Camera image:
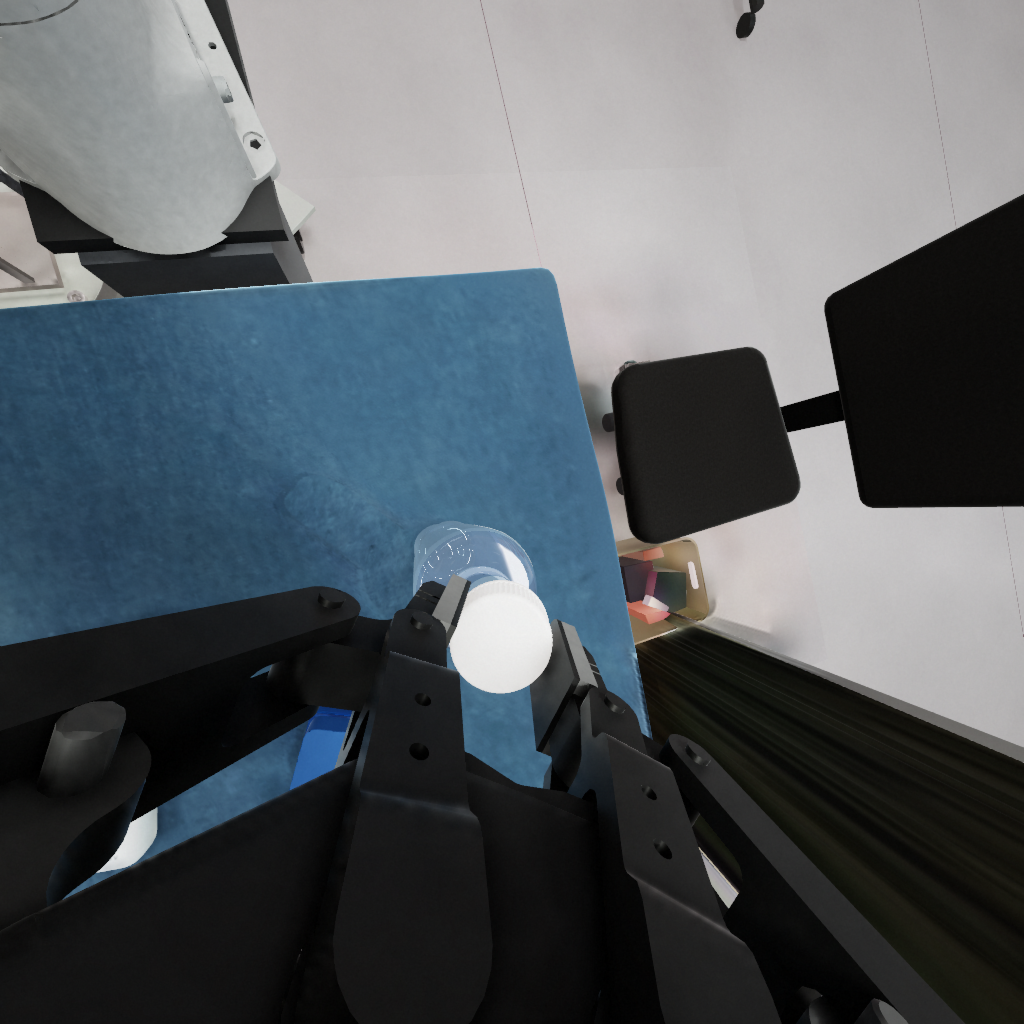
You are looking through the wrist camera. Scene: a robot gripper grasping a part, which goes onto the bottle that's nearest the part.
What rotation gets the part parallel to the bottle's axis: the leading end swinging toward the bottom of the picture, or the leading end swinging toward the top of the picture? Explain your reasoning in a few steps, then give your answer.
Leading end at (500, 627)
10 mm back along its center line: (501, 638)
If it were straight, that would be at (508, 636)
The difference has a component of 1.7 px toward the bottom of the picture
At about 3.23 px/mm, that's 1.7 / 3.23 = 0.5 mm
Its back end leans asin(0.5 / 10) = 3° that way, so its leading end points toward the top of the picture
Final answer: down
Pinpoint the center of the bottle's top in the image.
(481, 603)
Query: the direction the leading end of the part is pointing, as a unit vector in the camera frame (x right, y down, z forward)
[-0.04, -0.05, 1.00]
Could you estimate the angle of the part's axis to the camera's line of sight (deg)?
19
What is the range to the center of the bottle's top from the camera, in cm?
16.8 cm
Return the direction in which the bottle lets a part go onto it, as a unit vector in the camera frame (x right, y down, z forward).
[-0.25, 0.00, 0.97]
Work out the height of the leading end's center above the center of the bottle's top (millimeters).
35.4
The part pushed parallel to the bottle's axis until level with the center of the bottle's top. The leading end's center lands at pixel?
(482, 603)
